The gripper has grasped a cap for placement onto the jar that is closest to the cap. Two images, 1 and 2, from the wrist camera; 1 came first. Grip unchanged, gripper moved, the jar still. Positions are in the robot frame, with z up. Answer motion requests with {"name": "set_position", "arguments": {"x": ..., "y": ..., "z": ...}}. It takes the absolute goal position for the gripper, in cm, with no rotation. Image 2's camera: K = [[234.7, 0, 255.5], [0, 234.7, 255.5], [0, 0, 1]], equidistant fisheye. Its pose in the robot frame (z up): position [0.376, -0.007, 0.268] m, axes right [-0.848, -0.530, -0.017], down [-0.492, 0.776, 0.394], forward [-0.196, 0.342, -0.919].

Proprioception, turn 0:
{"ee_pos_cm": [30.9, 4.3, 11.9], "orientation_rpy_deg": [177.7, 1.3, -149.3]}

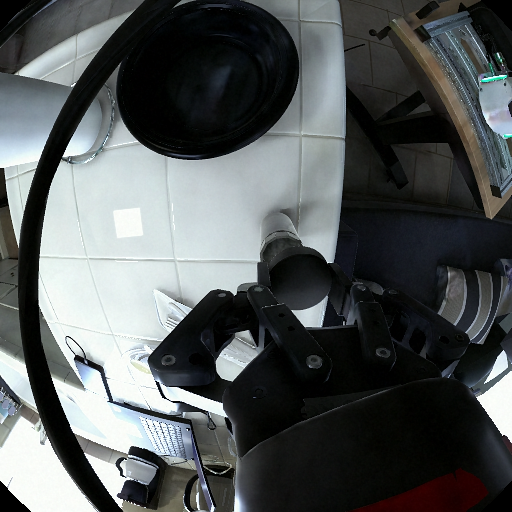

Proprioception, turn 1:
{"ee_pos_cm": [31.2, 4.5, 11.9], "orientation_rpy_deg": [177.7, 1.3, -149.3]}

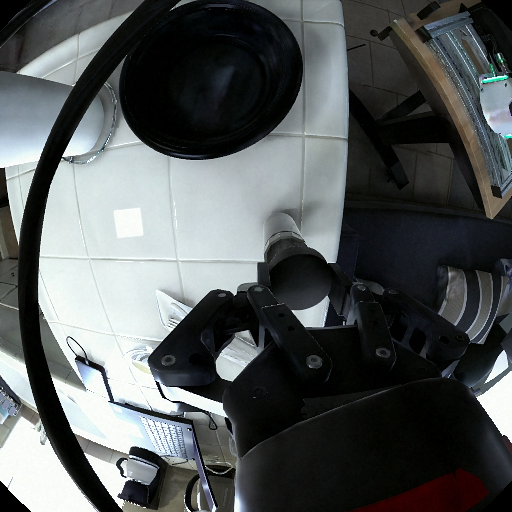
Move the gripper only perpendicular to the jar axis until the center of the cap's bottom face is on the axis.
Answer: {"name": "set_position", "arguments": {"x": 31.4, "y": 4.8, "z": 11.9}}
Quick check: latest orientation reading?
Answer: [177.7, 1.3, -149.3]
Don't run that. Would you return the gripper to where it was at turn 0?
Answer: {"name": "set_position", "arguments": {"x": 30.9, "y": 4.3, "z": 11.9}}
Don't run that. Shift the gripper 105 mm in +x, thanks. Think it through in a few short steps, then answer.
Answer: Now at [31.2, 4.5, 11.9]
Move by [10.5, 0.0, 0.0]
x: 31.2 + 10.5 = 41.7
y: 4.5 + 0.0 = 4.5
z: 11.9 + 0.0 = 11.9
=> {"name": "set_position", "arguments": {"x": 41.7, "y": 4.5, "z": 11.9}}
